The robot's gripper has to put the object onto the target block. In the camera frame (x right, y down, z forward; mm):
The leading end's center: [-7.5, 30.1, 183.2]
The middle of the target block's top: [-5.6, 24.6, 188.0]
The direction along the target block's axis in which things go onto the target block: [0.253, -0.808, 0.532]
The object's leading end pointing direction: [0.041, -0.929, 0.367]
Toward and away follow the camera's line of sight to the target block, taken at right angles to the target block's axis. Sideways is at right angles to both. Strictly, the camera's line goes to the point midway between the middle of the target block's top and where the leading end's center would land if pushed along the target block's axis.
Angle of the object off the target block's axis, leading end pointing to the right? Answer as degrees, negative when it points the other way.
-14

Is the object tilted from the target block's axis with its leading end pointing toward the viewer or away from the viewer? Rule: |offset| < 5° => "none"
toward

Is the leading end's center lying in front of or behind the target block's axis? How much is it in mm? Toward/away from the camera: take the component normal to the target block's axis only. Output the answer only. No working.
in front, 1.0 mm
